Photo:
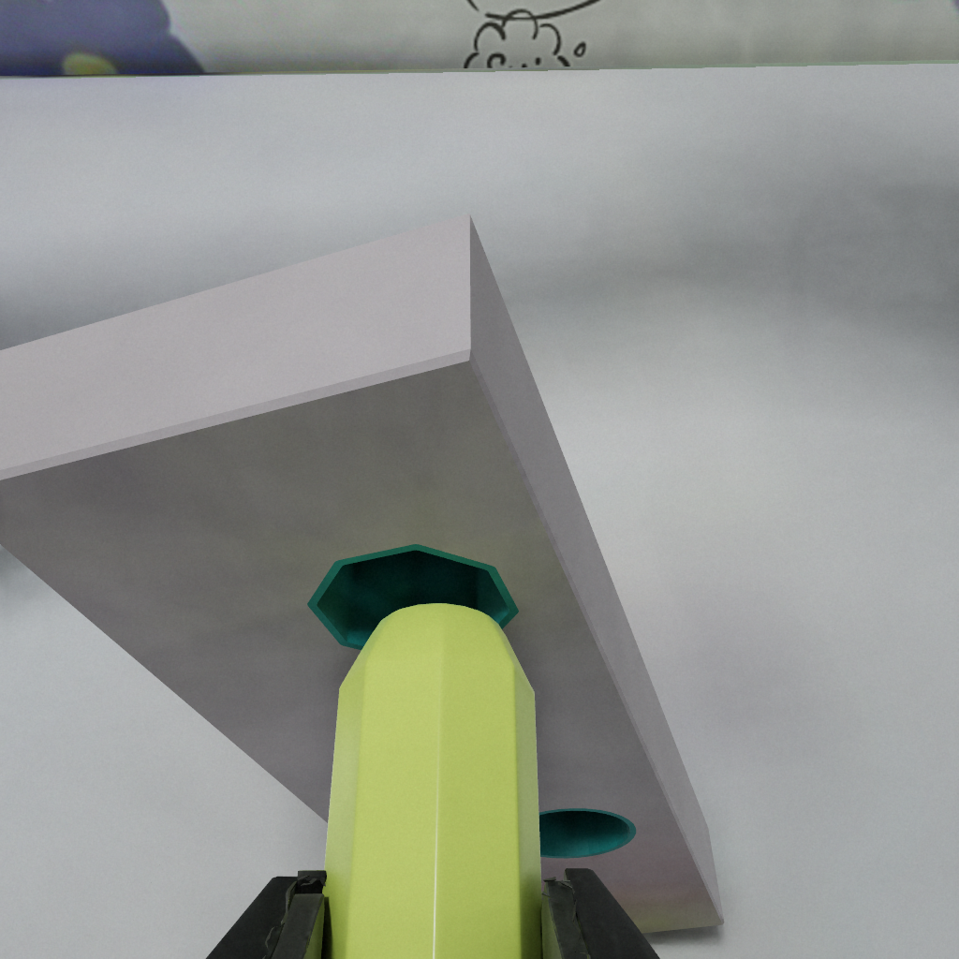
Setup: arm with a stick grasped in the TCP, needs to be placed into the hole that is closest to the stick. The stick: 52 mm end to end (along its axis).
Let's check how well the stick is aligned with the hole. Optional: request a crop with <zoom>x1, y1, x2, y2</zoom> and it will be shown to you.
<zoom>80, 389, 650, 959</zoom>
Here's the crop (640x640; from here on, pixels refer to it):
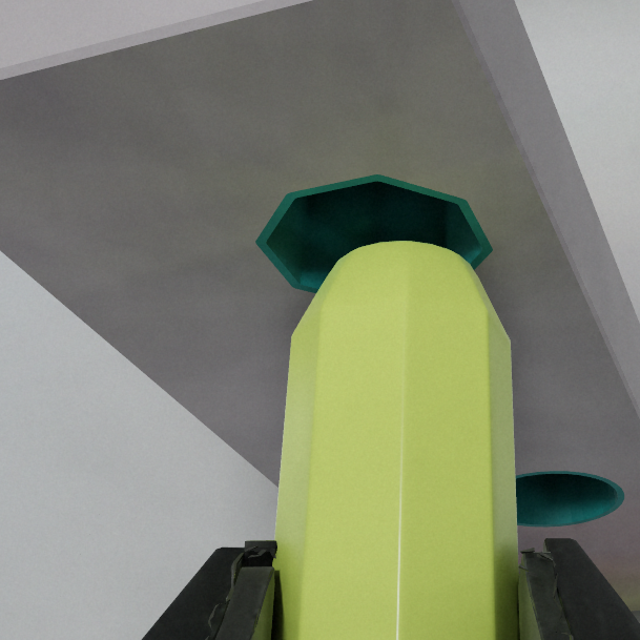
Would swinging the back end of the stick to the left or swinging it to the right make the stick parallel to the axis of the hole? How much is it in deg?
0°
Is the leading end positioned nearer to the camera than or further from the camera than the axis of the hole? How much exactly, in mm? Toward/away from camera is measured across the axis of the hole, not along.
0 mm
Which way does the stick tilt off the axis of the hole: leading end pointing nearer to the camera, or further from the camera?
nearer
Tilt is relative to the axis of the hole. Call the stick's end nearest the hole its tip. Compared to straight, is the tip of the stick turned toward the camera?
Yes
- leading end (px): (403, 269)
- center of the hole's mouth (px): (375, 246)
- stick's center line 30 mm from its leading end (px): (395, 616)
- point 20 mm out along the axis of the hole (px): (366, 447)
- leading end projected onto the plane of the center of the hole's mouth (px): (403, 249)
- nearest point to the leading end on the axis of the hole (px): (374, 266)
